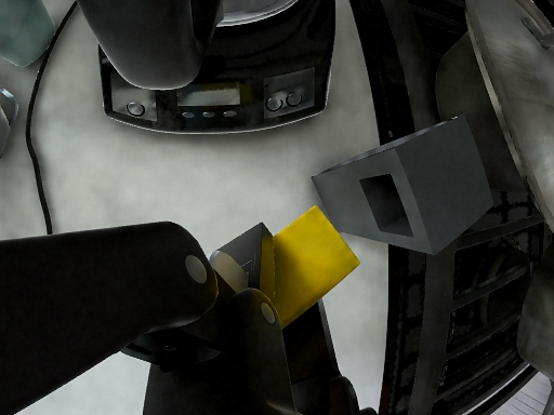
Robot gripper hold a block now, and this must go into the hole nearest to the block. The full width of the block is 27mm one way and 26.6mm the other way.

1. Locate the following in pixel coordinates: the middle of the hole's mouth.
(384, 206)
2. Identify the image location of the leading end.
(328, 238)
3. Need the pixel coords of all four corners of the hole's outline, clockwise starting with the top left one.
(358, 179), (390, 173), (414, 237), (379, 231)
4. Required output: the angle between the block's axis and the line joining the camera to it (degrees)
71.1 deg
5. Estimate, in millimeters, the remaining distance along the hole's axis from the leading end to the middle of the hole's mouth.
29 mm
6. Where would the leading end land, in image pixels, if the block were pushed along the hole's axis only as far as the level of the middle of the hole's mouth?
(385, 207)
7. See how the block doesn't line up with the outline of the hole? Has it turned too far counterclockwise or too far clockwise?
counterclockwise
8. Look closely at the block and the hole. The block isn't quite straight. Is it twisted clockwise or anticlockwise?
anticlockwise
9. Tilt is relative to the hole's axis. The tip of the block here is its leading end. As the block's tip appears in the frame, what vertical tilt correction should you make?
Tip tilted down
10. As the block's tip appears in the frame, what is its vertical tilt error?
Tip tilted up
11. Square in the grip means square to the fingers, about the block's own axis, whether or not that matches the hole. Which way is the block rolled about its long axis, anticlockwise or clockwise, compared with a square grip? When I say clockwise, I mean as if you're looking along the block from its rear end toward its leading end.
anticlockwise
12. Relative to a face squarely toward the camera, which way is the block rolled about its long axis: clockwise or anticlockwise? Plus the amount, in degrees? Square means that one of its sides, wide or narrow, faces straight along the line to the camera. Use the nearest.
clockwise, 5.0 deg
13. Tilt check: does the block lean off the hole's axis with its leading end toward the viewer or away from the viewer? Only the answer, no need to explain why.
away
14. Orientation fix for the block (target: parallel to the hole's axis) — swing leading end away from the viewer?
no
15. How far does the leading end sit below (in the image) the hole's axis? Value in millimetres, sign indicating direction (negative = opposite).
1
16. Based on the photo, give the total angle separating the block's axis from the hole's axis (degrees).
11.6 deg
